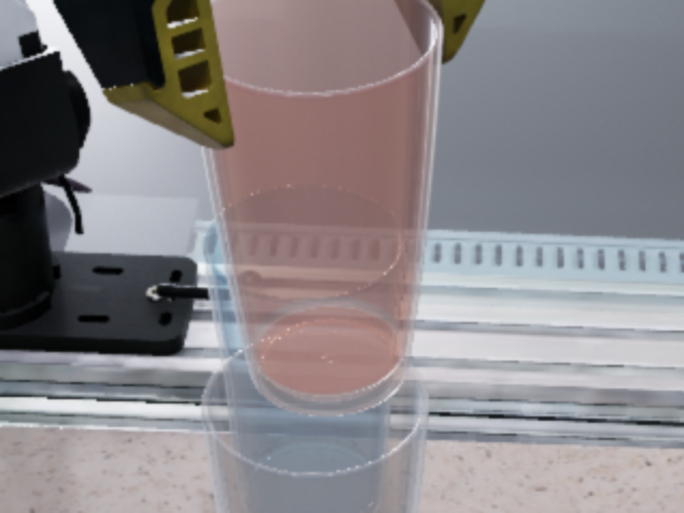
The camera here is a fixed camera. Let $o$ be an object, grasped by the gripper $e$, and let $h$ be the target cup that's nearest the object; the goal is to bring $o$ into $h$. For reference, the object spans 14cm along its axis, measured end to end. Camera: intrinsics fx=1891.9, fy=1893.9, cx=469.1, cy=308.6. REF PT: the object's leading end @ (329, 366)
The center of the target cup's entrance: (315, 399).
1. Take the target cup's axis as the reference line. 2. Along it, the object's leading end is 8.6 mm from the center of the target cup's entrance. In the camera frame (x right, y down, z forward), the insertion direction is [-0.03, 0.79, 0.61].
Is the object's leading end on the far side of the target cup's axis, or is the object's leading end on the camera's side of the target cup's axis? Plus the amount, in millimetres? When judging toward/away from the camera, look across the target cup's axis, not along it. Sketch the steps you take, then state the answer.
Bottom at (329, 366), target cup at (315, 399)
Gap along the axis ≈ 8.6 mm
Pushed straight in, it lands at (329, 384)
Its miss has a component of 14.5 px away from the camera
Scale that way ≈ 1.74 px/mm
Offset = 14.5 / 1.74 = 8.3 mm
Final answer: Far side, 8.3 mm
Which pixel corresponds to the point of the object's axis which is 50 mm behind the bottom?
(324, 255)
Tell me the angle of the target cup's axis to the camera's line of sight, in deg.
50°
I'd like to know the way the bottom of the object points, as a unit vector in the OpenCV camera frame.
[-0.01, 0.80, 0.60]
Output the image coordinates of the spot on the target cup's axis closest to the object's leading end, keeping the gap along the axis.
(315, 381)
